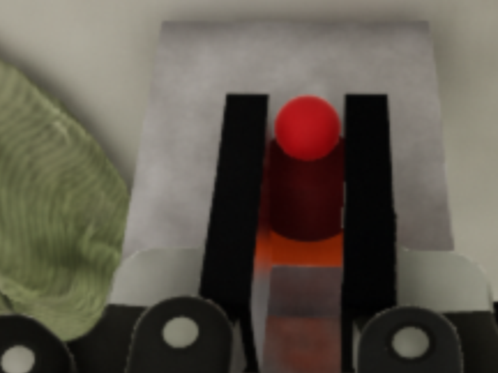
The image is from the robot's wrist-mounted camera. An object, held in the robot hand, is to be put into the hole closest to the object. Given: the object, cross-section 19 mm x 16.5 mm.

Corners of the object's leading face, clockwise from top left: (260, 201), (362, 203), (363, 272), (251, 269)
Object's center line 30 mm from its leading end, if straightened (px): (308, 144)
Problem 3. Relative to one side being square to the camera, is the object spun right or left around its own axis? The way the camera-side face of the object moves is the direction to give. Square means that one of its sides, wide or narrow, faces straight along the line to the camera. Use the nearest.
Left
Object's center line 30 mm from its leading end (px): (307, 107)
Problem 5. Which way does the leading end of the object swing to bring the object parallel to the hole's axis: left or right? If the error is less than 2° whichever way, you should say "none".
none
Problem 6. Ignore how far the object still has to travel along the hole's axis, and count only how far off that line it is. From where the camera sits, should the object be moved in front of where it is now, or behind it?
in front
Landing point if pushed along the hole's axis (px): (309, 260)
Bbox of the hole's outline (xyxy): [253, 231, 368, 317]
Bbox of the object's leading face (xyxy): [251, 201, 363, 272]
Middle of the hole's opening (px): (311, 273)
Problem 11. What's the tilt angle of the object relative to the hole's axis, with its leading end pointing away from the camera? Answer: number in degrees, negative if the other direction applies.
-13.5
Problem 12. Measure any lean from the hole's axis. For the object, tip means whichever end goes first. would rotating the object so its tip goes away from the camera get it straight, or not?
yes
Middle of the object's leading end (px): (309, 235)
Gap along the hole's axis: 10.6 mm
